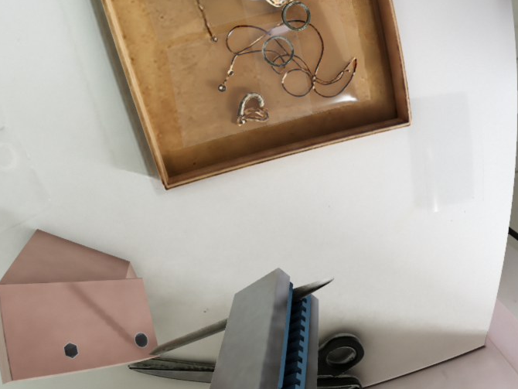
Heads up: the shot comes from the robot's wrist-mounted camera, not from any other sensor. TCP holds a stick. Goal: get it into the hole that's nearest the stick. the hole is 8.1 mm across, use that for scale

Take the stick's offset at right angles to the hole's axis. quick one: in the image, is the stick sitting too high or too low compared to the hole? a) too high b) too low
b
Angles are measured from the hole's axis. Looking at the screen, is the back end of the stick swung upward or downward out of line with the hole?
upward
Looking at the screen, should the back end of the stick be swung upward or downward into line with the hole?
downward
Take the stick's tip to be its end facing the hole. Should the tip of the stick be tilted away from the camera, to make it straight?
No
